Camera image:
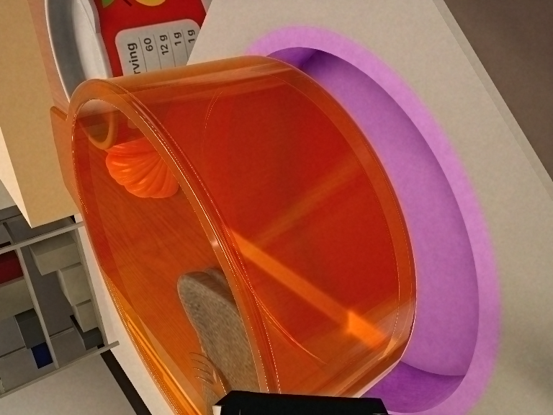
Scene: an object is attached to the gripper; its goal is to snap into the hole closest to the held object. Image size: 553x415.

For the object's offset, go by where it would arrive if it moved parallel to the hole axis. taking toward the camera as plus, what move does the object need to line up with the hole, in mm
+8 mm

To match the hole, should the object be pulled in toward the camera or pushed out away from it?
Pulled in

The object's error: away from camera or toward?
Away from the camera.

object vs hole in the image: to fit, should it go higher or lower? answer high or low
low

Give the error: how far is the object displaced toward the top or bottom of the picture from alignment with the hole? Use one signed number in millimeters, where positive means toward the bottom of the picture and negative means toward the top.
-6 mm

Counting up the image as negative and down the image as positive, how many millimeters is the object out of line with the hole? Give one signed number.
-6 mm

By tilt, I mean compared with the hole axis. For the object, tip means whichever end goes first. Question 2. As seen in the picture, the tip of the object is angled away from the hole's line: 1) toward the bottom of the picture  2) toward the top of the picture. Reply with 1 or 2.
2

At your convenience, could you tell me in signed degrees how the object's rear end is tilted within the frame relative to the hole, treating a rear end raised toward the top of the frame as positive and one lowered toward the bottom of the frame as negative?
-2°

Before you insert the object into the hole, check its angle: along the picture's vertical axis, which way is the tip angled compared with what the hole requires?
Up
